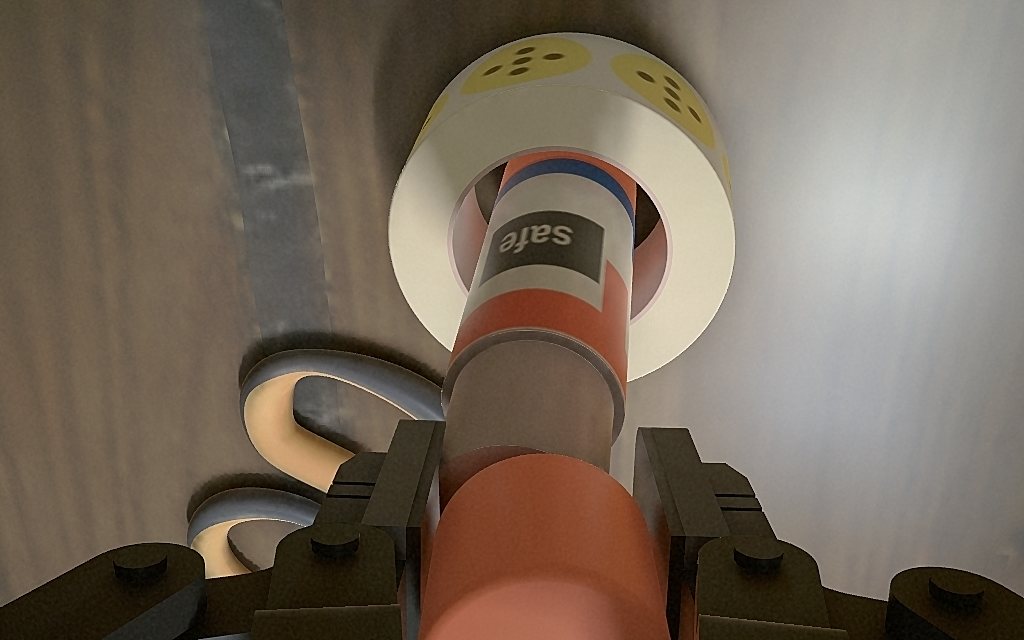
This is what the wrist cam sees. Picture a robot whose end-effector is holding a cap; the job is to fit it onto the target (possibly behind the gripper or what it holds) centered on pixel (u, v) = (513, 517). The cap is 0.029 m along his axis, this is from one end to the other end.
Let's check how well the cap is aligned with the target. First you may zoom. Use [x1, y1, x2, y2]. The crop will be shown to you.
[370, 260, 750, 640]
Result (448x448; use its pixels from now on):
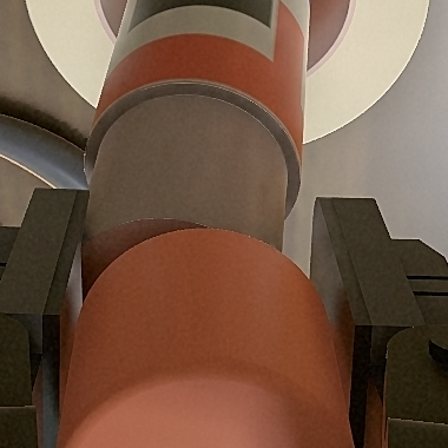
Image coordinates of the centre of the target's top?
(169, 304)
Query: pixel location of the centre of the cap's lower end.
(202, 347)
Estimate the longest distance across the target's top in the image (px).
219 px
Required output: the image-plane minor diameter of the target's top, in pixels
162 px
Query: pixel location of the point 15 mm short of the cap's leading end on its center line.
(204, 421)
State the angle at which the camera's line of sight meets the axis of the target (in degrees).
43°
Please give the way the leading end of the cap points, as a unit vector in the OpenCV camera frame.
[0.02, -0.27, 0.96]
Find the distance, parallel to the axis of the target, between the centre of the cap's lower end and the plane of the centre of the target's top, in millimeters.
6.2 mm
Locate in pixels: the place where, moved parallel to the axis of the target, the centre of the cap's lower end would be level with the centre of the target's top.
(208, 306)
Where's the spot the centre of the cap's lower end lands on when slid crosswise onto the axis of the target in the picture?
(162, 344)
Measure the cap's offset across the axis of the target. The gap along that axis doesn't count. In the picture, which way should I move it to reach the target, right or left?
left
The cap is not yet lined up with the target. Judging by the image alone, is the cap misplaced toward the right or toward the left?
Toward the right
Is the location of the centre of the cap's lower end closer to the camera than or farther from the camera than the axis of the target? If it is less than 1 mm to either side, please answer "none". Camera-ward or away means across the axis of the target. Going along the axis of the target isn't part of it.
none
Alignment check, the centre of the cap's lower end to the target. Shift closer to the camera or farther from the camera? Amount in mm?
Farther, 0.5 mm
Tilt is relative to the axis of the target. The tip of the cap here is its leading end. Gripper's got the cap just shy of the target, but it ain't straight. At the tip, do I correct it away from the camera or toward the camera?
Toward
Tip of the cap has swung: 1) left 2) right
1
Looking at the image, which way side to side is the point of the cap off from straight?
Left
